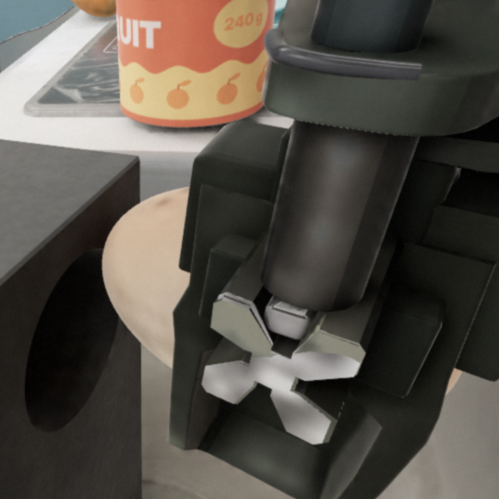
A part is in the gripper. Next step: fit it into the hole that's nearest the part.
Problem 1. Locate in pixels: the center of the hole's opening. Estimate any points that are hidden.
(78, 339)
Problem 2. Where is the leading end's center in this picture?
(112, 240)
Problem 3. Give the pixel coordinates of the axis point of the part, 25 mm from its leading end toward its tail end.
(242, 289)
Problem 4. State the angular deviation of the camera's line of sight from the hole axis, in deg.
67
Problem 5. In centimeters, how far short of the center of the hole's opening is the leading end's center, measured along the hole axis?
0.11 cm
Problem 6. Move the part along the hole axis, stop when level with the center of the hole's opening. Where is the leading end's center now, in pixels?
(107, 239)
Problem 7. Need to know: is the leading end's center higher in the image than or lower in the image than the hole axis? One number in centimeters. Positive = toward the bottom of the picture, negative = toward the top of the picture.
-2.02
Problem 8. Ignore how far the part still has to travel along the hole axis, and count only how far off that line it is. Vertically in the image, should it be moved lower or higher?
Lower
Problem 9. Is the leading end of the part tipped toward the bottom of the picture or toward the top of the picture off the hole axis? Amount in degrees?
8° up
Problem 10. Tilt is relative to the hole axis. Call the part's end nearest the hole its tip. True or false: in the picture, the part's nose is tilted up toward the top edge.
True
